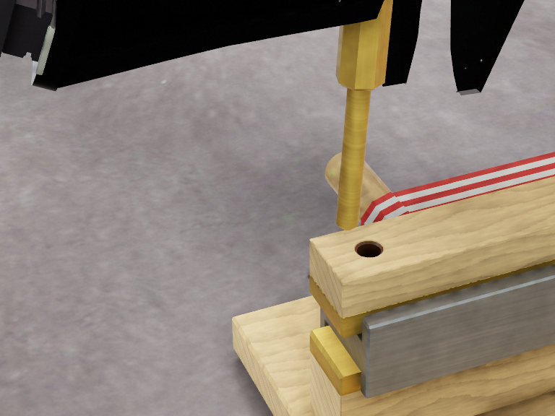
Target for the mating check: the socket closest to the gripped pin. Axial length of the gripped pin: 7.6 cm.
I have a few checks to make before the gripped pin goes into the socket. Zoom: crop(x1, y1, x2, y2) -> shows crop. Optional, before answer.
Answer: crop(260, 120, 470, 330)
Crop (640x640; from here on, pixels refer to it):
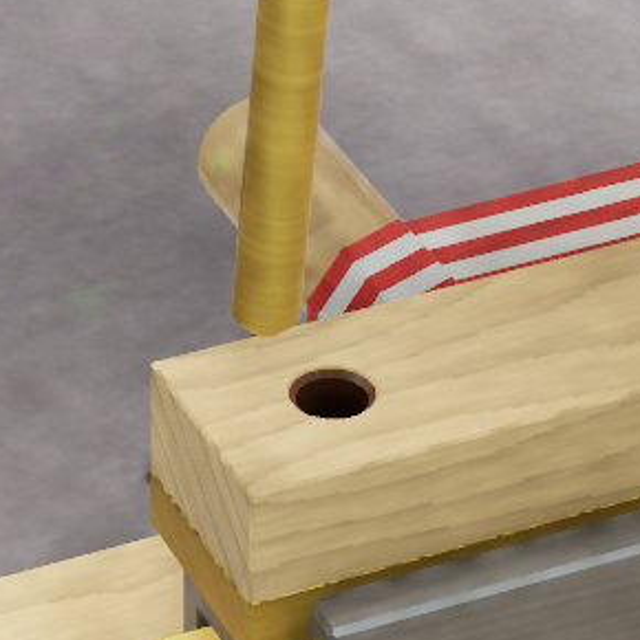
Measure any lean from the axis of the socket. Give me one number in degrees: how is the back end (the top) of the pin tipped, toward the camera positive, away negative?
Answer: -4°
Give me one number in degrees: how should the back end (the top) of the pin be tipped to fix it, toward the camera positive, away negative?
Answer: +4°
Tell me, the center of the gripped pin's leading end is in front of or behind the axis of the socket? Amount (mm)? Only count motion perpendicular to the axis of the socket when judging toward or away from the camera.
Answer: in front, 6 mm
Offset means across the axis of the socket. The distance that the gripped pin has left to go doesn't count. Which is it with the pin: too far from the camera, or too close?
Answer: Too close to the camera, 6 mm.
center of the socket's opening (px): (332, 392)
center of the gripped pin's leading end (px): (264, 327)
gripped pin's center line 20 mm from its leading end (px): (282, 124)
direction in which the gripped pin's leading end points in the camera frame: [-0.05, 0.86, 0.51]
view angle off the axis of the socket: 54°
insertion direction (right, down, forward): [0.02, 0.83, 0.56]
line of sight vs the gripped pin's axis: 59°
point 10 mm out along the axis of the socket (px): (335, 300)
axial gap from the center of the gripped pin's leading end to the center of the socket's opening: 11 mm
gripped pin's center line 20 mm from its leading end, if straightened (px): (267, 132)
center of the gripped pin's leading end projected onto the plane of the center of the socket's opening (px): (262, 428)
